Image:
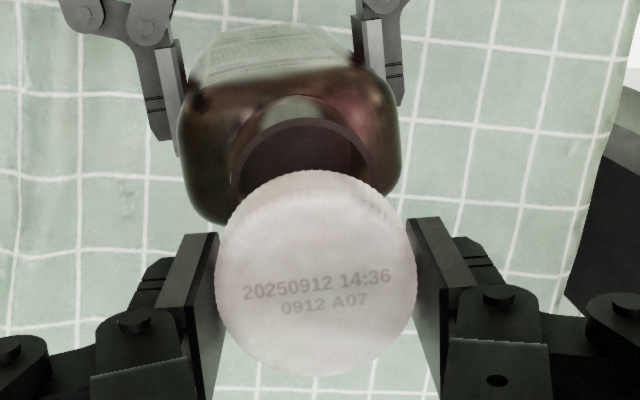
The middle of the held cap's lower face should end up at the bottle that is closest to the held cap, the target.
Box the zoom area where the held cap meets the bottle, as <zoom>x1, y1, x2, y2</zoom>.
<zoom>100, 40, 460, 400</zoom>
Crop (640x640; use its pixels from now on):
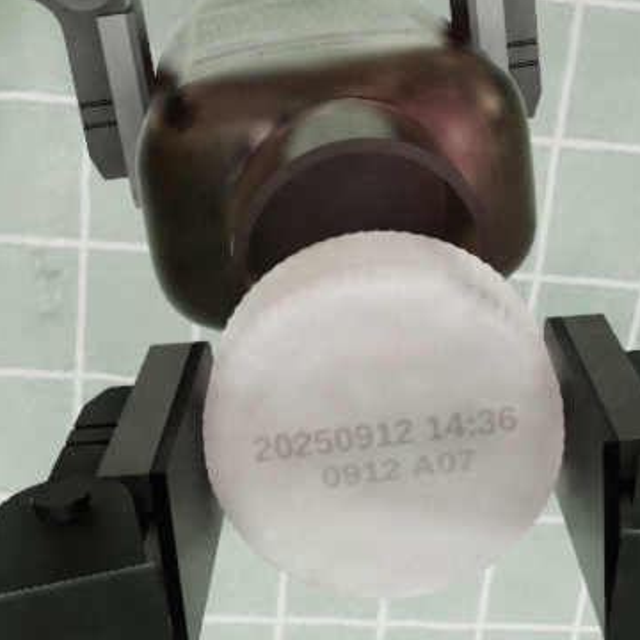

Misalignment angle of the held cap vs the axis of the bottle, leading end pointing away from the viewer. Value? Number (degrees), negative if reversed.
2

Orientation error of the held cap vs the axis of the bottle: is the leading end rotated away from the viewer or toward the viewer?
away

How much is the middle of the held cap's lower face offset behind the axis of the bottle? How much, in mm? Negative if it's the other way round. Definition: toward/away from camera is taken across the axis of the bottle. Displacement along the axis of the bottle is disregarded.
11.1

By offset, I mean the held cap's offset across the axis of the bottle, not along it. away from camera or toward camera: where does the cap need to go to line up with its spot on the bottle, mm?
toward camera, 11.1 mm
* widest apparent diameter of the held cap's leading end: 339 px
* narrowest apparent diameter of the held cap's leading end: 310 px
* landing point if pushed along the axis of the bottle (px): (369, 347)
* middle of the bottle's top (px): (364, 267)

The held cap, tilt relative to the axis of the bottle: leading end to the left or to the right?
right

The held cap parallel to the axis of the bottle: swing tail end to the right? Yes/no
yes
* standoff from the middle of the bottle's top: 14.3 mm
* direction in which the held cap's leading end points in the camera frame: [-0.03, -0.32, 0.95]
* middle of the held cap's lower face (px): (381, 391)
